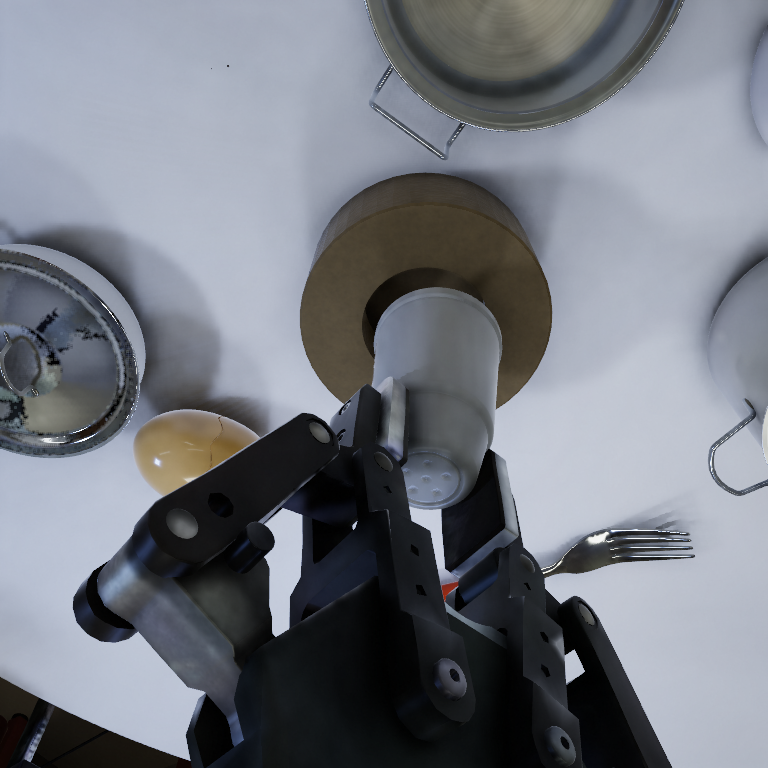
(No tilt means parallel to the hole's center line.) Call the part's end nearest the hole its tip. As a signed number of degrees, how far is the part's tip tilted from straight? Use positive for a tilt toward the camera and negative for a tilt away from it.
+4.6°

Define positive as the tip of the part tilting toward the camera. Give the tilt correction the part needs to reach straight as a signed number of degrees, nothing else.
-4.6

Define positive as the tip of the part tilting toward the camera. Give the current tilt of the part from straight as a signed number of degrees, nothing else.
4.6

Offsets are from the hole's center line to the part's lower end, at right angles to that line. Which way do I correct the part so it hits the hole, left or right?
left

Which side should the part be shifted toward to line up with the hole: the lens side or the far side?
the far side

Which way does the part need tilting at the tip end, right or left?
Left

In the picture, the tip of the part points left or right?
right
